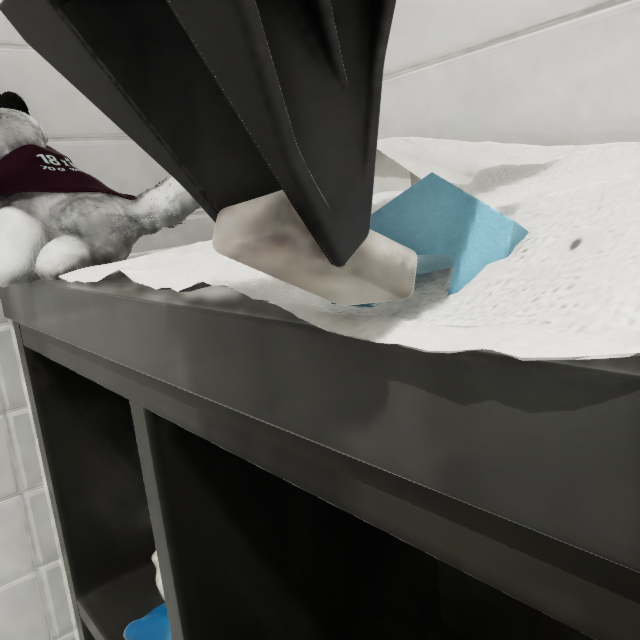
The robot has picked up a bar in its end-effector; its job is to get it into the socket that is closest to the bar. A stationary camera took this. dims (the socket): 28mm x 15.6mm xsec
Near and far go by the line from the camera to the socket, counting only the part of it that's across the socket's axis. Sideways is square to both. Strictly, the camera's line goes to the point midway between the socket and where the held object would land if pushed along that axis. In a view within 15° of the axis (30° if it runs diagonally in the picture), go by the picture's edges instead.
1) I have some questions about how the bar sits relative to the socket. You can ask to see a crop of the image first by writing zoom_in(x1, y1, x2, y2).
zoom_in(200, 140, 510, 450)
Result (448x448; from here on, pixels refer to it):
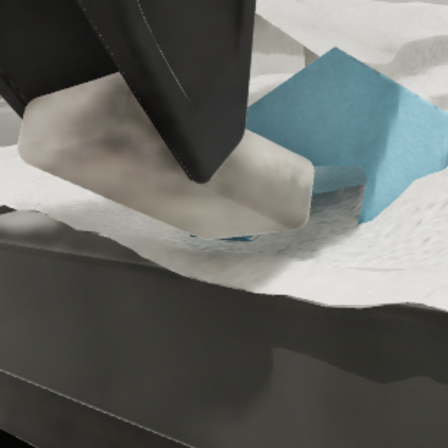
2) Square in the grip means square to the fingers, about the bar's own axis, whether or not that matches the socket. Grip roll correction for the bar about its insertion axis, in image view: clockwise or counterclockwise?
clockwise
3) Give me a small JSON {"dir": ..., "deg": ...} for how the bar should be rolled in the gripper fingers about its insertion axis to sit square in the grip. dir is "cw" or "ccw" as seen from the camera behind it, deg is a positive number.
{"dir": "cw", "deg": 7}
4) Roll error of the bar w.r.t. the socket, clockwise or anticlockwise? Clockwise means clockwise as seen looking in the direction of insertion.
Anticlockwise
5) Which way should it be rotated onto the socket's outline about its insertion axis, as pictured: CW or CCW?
CW
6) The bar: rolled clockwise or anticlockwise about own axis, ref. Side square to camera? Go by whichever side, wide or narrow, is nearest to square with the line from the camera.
Anticlockwise
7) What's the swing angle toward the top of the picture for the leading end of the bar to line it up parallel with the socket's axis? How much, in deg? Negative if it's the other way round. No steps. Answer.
0
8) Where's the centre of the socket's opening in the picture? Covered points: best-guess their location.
(301, 204)
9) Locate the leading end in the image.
(262, 203)
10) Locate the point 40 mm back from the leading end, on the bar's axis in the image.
(104, 130)
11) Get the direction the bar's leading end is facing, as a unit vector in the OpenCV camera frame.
[0.68, 0.24, 0.69]
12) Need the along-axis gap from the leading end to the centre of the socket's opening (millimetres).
11.6 mm
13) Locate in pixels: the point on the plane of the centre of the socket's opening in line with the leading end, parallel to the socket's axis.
(298, 220)
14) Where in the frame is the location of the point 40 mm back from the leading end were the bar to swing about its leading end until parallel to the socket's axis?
(105, 129)
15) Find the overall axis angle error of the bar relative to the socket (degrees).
0 degrees
